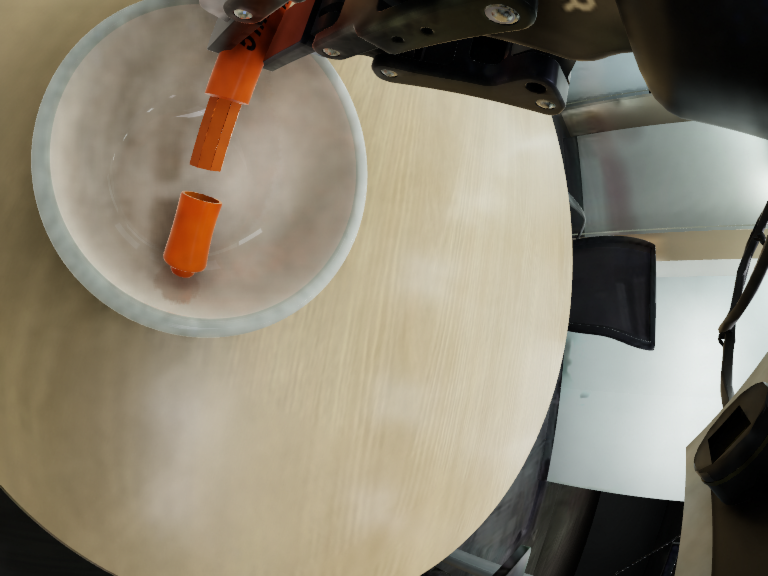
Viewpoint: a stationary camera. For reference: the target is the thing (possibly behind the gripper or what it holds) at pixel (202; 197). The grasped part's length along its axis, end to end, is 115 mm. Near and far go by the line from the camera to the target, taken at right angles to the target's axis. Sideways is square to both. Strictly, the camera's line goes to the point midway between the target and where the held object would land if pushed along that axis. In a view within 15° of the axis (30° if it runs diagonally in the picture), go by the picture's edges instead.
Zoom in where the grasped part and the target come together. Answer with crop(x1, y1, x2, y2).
crop(140, 60, 310, 230)
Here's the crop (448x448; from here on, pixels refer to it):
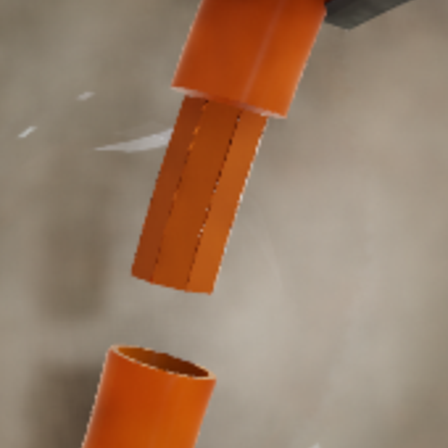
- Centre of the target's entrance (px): x=163, y=361
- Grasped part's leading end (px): x=172, y=282
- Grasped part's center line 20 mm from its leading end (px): x=212, y=149
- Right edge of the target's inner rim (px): x=209, y=375
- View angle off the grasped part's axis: 82 degrees
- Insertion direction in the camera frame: [-0.39, 0.90, 0.22]
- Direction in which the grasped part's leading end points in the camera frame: [-0.35, 0.88, 0.30]
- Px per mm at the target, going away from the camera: 1.1
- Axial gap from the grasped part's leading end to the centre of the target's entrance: 11.7 mm
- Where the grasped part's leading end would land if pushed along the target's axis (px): x=148, y=358
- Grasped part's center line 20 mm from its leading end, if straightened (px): x=221, y=152

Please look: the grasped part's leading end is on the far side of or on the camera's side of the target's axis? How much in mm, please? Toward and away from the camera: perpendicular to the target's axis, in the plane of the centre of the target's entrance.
Can't tell exactly from this view: probably between 6.0 mm to the camera's side and 5.0 mm to the far side. I'd look again from closer, or from another side.

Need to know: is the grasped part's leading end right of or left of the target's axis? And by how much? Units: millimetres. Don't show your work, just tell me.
2.4 mm left

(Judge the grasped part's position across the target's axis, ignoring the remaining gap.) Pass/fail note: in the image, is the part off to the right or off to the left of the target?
Off to the left

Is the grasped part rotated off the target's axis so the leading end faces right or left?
Right

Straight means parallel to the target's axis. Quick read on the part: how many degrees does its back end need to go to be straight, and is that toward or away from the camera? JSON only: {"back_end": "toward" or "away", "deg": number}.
{"back_end": "away", "deg": 3}
